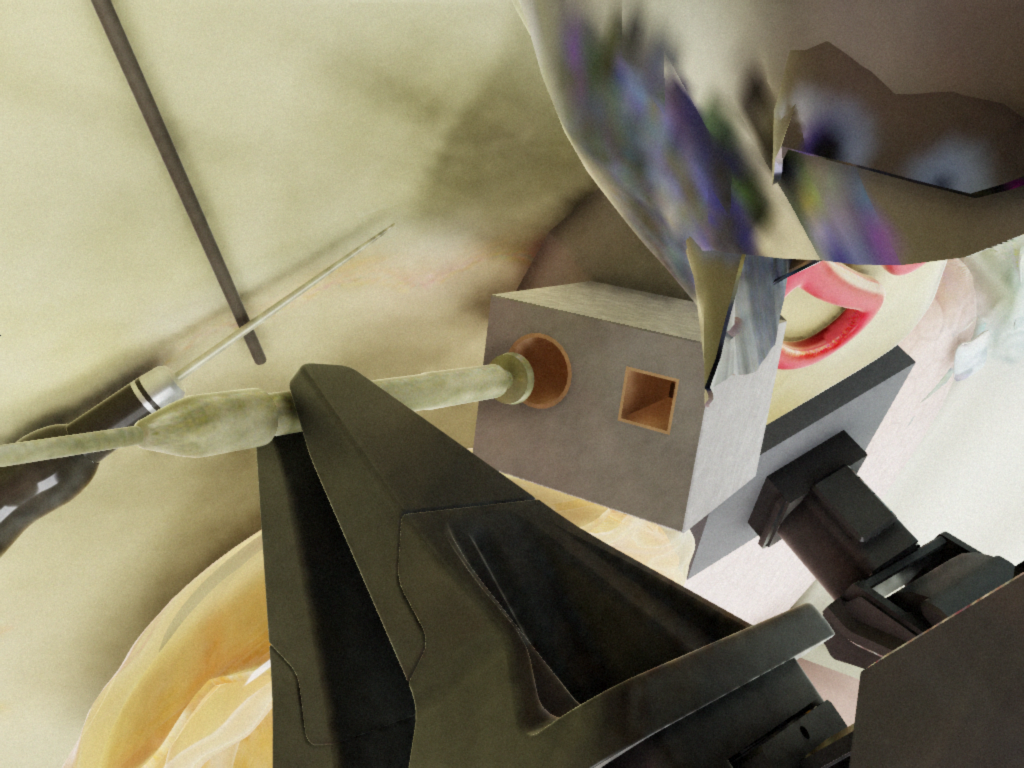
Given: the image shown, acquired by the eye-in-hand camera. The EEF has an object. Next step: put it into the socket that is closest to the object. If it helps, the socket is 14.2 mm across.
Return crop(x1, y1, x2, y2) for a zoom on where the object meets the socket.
crop(380, 260, 600, 480)
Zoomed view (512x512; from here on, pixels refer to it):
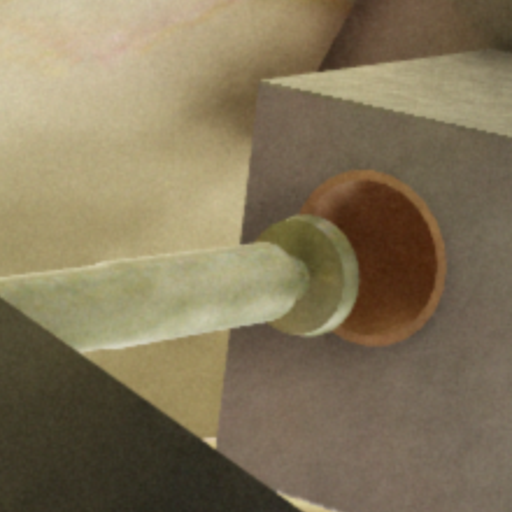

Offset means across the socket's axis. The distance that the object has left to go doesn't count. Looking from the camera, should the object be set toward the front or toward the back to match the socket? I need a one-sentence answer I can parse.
It should be set toward the front.

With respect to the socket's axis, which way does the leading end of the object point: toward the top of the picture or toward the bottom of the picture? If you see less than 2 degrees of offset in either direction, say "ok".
down

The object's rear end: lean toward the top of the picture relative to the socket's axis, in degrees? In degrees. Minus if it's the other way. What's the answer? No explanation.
4
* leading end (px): (317, 273)
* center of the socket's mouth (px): (367, 258)
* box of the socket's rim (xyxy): [299, 179, 437, 336]
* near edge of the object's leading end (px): (365, 259)
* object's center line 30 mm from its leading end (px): (113, 304)
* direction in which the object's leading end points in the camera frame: [0.53, -0.09, 0.84]
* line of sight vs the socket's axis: 31 degrees
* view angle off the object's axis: 32 degrees
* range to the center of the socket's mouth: 19.5 cm
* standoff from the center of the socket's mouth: 5.3 mm
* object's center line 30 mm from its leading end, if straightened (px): (117, 331)
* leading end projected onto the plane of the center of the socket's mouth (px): (347, 265)
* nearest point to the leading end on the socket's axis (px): (337, 267)
